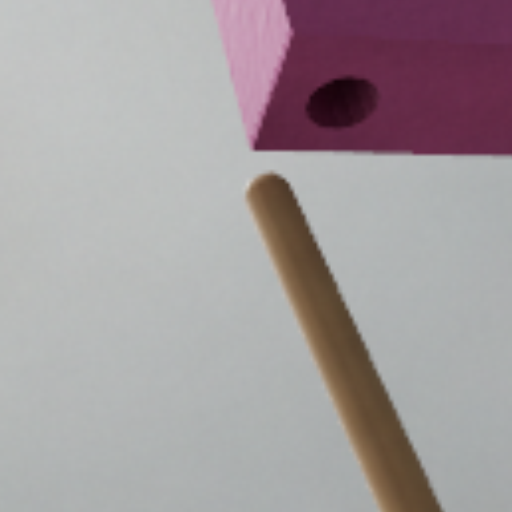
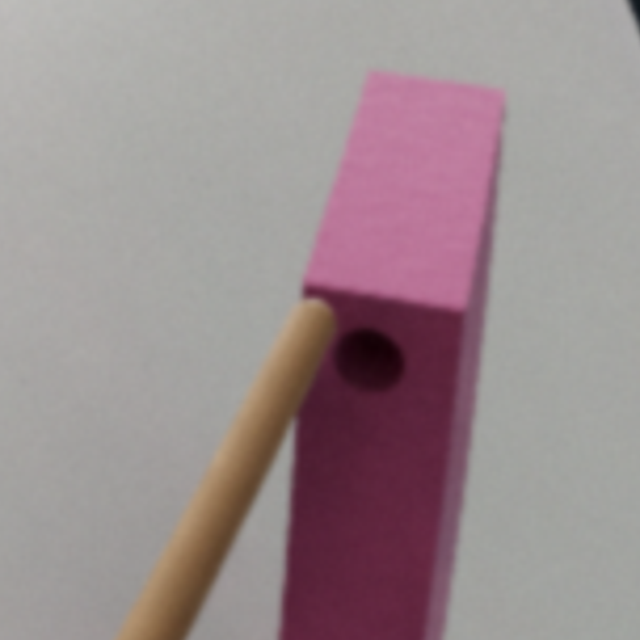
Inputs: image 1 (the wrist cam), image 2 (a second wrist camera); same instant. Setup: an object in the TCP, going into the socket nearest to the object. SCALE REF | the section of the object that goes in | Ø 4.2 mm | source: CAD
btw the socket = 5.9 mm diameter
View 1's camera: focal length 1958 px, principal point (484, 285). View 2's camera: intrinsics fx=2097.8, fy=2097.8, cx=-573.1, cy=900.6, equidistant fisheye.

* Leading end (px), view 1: (259, 176)
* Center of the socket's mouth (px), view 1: (342, 103)
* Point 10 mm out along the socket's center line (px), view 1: (371, 198)
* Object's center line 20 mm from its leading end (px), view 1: (360, 400)
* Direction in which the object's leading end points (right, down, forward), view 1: [-0.41, -0.85, 0.32]
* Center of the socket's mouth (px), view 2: (368, 360)
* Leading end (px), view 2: (318, 308)
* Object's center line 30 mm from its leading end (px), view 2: (176, 590)
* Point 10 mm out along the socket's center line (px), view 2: (350, 427)
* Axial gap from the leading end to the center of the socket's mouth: 5 mm
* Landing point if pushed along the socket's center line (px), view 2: (327, 279)
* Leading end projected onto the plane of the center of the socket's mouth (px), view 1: (248, 133)
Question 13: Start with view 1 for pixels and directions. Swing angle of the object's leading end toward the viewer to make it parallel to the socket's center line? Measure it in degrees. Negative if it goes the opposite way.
-15
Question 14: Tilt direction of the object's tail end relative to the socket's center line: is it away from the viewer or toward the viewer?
Away
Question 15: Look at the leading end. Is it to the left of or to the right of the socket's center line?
Left
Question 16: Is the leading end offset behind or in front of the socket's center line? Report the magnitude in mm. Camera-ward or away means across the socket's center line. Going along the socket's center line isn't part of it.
Behind, 1 mm
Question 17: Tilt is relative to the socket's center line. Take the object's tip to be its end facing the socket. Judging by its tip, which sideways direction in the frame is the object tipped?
Left
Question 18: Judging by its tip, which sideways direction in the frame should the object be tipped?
Right
